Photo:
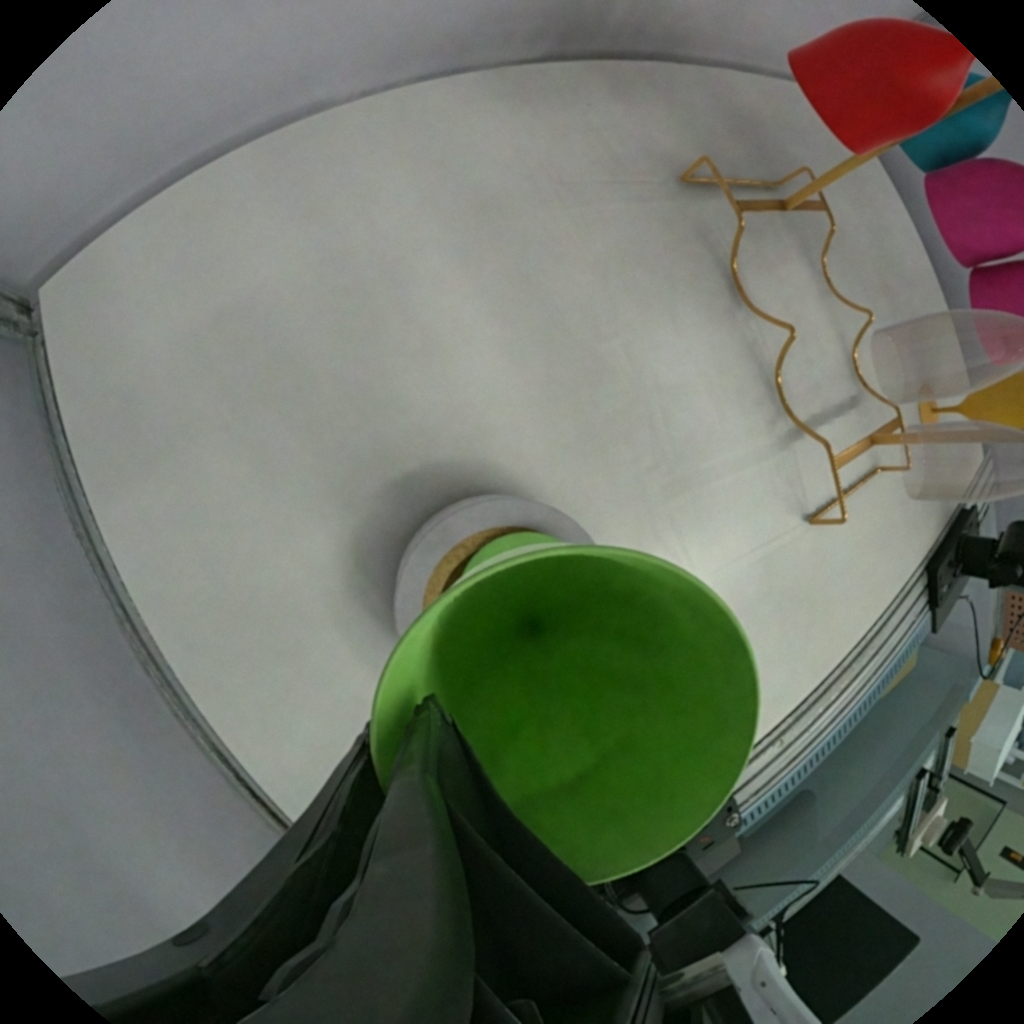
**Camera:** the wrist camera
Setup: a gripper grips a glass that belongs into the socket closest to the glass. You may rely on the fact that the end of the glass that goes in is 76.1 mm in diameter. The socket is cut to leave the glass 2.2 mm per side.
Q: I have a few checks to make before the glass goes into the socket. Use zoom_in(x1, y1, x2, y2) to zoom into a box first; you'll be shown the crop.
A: zoom_in(330, 430, 870, 970)
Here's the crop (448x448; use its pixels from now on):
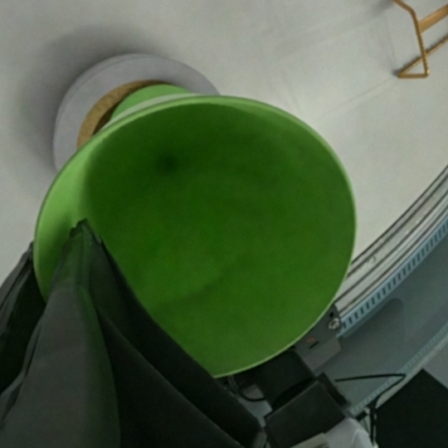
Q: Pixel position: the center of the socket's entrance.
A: (147, 150)
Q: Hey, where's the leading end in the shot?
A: (162, 141)
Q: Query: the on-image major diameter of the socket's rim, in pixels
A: 115
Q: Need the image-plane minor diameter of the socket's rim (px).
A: 107
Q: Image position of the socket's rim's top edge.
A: (147, 92)
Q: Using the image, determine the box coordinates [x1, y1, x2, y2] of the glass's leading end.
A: [106, 85, 218, 194]
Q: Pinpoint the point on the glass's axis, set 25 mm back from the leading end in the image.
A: (165, 148)
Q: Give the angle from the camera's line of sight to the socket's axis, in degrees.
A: 21
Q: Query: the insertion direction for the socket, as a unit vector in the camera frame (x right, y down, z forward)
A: [-0.22, -0.07, 0.97]
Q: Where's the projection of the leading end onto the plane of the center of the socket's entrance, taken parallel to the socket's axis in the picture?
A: (159, 138)
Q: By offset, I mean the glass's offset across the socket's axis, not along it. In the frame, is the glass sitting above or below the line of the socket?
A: Above
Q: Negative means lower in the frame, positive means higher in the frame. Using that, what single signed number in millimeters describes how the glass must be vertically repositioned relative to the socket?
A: -8.3 mm
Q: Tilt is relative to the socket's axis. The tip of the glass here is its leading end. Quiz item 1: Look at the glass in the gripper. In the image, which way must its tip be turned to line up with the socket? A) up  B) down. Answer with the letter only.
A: A
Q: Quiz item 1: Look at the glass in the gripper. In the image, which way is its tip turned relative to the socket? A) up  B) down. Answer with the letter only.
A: B
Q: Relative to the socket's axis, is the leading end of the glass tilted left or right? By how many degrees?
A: 11° right
